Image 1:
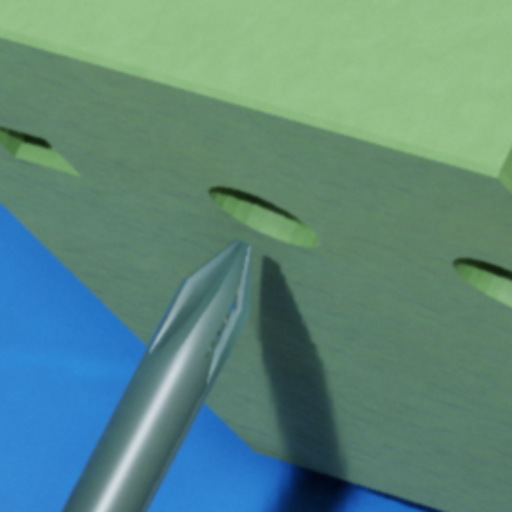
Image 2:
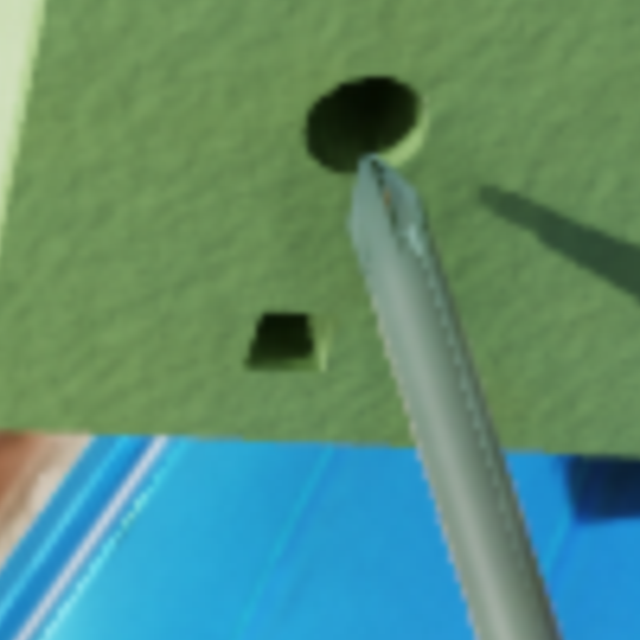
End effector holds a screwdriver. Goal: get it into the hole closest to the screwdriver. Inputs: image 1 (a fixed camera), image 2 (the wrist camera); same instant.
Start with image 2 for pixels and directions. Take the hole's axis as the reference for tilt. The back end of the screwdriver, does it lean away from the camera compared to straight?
Yes
